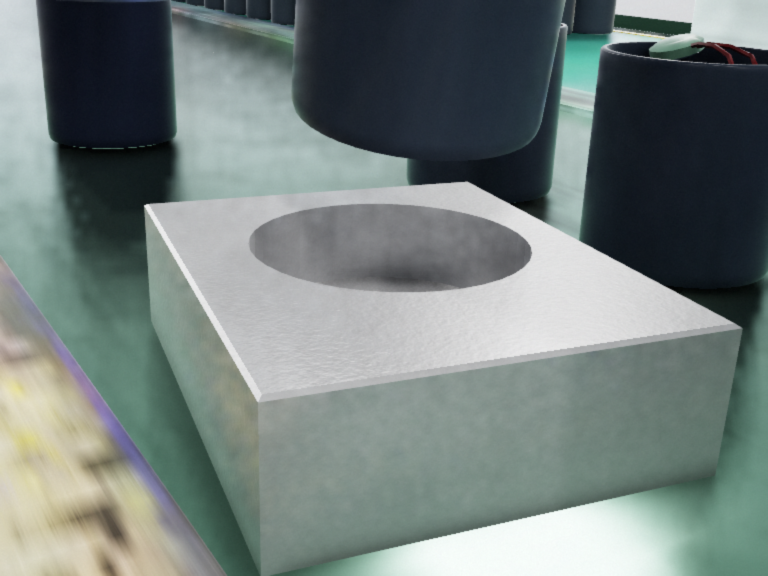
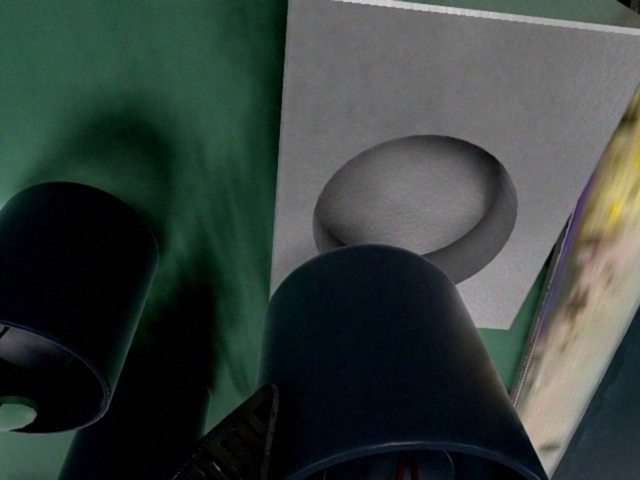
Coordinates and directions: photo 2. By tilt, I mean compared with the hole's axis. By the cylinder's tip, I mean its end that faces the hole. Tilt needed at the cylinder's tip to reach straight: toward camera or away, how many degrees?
Toward, 10.6°
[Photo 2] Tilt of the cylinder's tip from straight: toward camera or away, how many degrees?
Away, 10.6°
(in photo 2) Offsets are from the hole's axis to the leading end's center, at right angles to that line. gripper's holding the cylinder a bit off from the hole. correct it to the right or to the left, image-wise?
to the right
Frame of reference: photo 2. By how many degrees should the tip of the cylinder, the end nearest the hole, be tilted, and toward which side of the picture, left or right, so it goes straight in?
3.8° to the right
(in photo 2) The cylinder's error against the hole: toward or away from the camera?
Away
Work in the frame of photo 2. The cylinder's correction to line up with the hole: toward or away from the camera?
Toward
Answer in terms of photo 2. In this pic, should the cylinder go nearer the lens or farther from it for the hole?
Nearer
